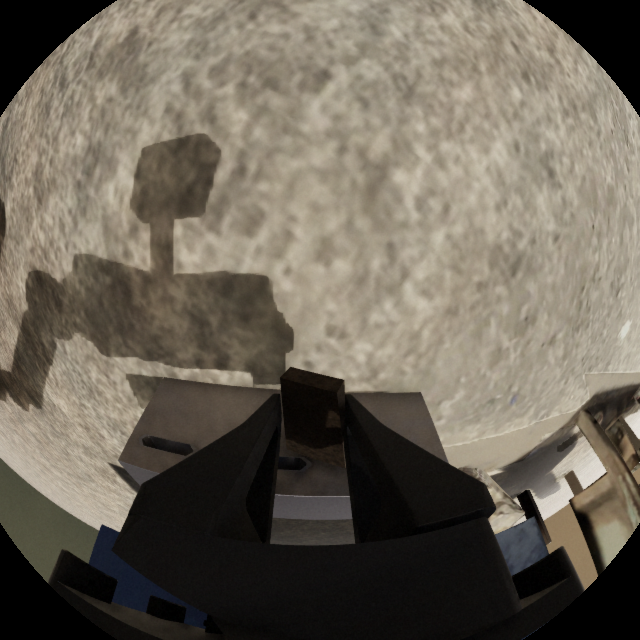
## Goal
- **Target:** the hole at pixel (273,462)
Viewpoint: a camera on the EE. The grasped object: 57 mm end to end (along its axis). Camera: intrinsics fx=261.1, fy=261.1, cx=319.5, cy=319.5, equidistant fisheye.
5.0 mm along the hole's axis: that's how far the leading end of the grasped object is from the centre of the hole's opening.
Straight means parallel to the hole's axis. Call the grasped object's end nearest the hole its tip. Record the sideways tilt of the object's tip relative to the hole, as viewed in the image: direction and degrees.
Right, 4°

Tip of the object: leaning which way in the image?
Right

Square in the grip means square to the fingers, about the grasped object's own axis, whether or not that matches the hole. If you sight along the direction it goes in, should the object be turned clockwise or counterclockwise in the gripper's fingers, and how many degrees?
Counterclockwise, 24 degrees

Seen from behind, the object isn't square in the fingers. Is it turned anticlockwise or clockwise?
clockwise

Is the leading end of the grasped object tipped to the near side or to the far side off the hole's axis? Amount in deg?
4 degrees to the near side

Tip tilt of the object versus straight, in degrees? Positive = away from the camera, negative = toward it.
-4°

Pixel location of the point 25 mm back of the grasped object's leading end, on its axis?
[314, 429]

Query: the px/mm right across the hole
1.8

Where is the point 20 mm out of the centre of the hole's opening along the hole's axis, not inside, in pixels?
[270, 443]

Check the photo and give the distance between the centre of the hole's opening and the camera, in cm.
15.0 cm

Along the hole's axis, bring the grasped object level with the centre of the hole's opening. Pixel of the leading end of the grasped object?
[314, 463]
